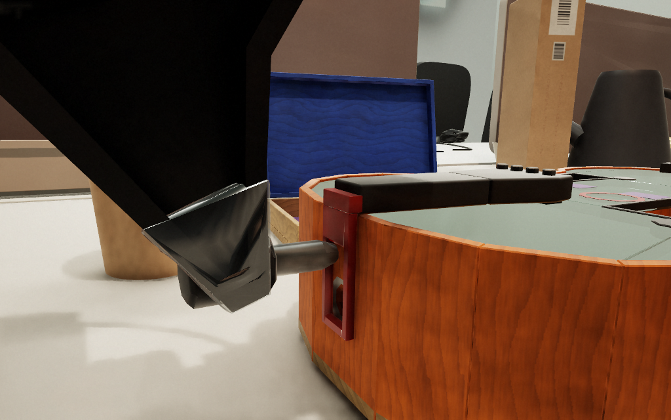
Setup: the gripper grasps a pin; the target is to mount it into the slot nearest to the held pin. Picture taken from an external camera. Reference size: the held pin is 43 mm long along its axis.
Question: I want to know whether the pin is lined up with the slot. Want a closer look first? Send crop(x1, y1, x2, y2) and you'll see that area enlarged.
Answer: crop(190, 120, 490, 420)
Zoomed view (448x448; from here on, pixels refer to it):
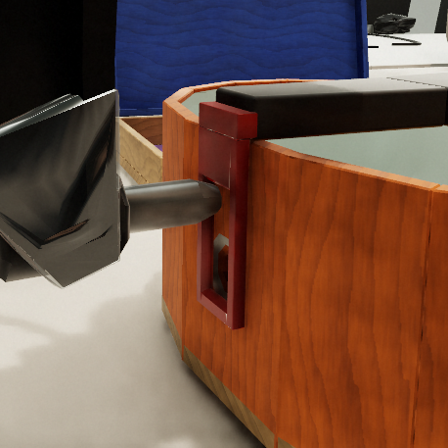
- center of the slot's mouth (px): [214, 242]
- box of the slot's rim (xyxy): [202, 178, 228, 308]
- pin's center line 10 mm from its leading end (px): [169, 204]
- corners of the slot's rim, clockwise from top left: [203, 178], [228, 190], [226, 308], [202, 290]
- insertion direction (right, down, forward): [0.88, -0.08, 0.48]
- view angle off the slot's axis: 63°
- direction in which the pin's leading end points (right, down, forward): [0.87, -0.07, 0.49]
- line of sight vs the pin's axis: 61°
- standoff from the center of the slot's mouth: 1.8 mm
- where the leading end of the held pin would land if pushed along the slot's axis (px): [224, 197]
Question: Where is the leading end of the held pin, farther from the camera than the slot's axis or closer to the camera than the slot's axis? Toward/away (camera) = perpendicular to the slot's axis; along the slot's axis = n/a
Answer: closer
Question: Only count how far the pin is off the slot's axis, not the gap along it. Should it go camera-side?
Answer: No.
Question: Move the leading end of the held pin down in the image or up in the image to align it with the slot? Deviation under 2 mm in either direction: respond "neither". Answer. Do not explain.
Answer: down
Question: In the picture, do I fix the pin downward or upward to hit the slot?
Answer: Fix it downward in the picture.
